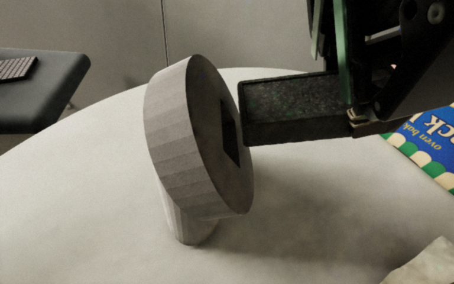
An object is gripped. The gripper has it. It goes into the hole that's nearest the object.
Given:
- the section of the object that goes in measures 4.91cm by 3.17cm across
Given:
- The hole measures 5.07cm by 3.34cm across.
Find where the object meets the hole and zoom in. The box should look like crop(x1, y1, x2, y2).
crop(190, 40, 410, 260)
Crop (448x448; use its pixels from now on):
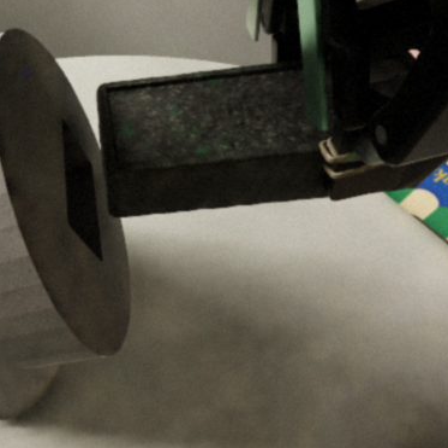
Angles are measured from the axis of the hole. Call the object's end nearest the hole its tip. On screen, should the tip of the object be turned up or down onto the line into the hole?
down
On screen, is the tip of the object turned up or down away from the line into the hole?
up
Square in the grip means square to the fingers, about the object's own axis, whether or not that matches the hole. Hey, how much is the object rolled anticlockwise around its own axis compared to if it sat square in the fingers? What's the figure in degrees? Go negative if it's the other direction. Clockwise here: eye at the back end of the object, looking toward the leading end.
8
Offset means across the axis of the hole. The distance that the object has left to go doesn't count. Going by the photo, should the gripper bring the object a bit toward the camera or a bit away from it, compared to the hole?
A bit toward the camera, 13.4 mm.
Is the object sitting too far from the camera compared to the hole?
Yes
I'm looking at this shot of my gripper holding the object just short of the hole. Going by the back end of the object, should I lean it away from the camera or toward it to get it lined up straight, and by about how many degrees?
Toward the camera, 13°
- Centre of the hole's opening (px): [82, 189]
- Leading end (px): [101, 151]
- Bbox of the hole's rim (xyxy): [61, 115, 103, 263]
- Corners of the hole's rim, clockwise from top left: [61, 115], [91, 164], [103, 263], [67, 224]
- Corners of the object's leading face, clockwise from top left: [94, 85], [105, 170], [107, 217], [98, 137]
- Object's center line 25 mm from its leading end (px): [161, 145]
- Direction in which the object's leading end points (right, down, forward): [-0.99, 0.10, 0.06]
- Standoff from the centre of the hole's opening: 9.2 mm
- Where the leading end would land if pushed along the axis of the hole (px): [81, 158]
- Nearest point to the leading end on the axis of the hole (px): [103, 182]
